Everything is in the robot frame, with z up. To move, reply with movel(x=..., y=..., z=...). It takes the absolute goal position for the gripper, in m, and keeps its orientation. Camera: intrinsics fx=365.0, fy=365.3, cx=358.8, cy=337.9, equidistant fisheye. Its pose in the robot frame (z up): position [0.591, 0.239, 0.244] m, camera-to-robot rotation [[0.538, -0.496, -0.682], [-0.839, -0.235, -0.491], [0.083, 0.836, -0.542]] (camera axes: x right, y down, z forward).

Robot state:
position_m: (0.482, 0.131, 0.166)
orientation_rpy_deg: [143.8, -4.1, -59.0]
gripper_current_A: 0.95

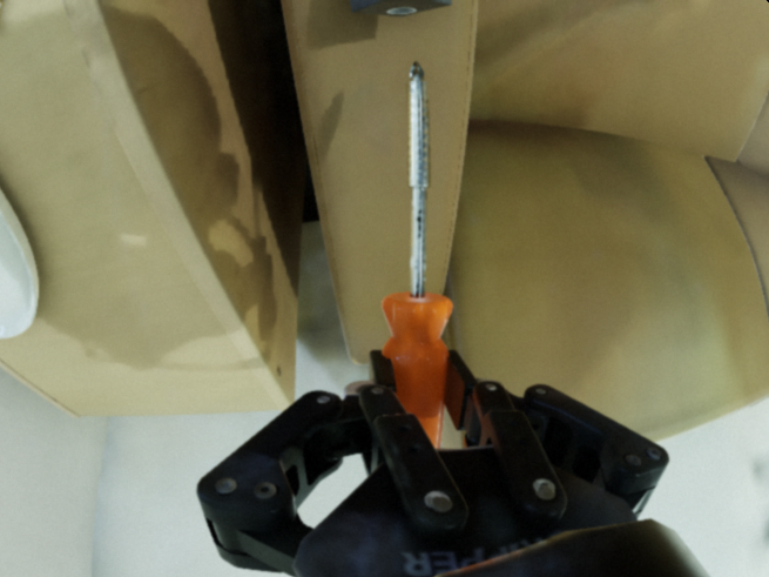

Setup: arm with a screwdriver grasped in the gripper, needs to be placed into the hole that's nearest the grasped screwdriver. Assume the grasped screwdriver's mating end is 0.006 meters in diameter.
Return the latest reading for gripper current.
0.95 A
